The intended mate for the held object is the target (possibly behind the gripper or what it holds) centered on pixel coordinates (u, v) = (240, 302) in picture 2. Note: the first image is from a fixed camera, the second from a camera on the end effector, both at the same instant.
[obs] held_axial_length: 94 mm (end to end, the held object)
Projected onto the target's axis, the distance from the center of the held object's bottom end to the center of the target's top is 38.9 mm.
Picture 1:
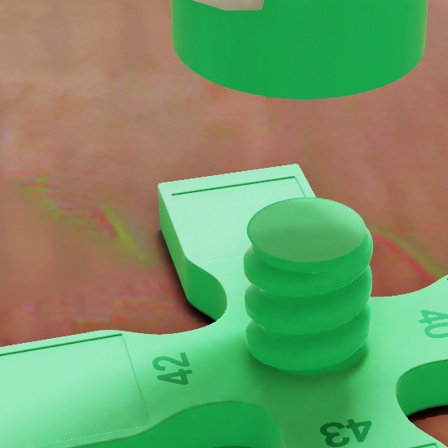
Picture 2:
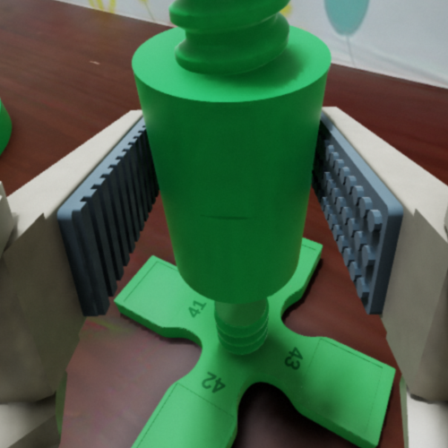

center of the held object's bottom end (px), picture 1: [299, 37]
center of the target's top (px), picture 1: [307, 228]
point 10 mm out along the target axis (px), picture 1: [307, 181]
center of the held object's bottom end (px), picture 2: [237, 248]
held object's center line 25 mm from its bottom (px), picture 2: [235, 194]
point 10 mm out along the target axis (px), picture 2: [239, 289]
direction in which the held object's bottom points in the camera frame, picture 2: [0.02, 0.72, 0.69]
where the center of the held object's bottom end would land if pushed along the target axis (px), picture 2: [240, 306]
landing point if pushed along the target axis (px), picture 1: [300, 232]
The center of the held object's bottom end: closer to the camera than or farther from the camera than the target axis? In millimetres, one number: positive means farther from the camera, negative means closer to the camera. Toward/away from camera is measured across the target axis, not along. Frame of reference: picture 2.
-1.9
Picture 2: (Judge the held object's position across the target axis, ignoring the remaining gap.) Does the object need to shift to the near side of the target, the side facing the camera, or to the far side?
far
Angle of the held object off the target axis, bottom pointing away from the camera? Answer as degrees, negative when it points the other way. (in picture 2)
-1
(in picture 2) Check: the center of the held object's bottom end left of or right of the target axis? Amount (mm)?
0.2 mm right
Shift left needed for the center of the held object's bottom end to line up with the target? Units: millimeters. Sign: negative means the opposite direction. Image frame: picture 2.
0.2
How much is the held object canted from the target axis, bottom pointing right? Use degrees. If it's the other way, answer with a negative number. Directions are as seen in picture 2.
-1
